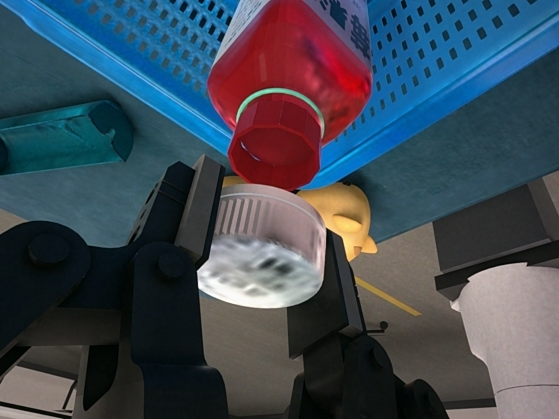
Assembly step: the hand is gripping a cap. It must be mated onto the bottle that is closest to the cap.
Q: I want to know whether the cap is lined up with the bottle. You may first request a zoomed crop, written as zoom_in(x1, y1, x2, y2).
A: zoom_in(140, 50, 380, 290)
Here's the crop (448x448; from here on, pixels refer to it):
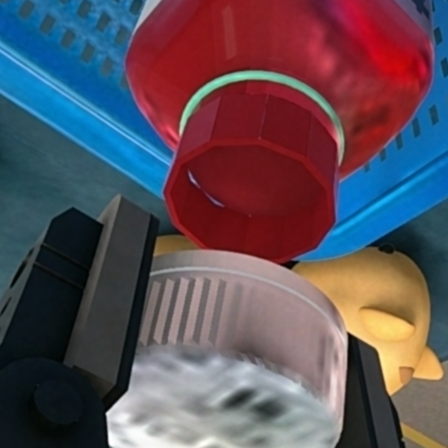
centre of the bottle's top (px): (249, 207)
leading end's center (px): (223, 335)
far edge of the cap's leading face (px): (211, 397)
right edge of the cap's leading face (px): (343, 357)
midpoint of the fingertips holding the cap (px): (221, 331)
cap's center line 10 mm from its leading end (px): (213, 388)
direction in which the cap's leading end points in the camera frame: [0.11, -0.77, 0.63]

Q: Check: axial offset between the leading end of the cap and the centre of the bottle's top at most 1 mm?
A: no
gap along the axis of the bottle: 3.31 cm
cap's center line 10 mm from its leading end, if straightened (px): (212, 389)
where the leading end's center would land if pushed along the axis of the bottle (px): (249, 194)

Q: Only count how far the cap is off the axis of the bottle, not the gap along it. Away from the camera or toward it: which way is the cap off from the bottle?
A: toward

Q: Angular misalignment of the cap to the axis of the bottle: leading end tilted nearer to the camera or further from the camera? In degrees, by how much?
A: 2 deg further

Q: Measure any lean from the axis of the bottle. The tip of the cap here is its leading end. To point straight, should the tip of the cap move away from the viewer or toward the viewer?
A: toward
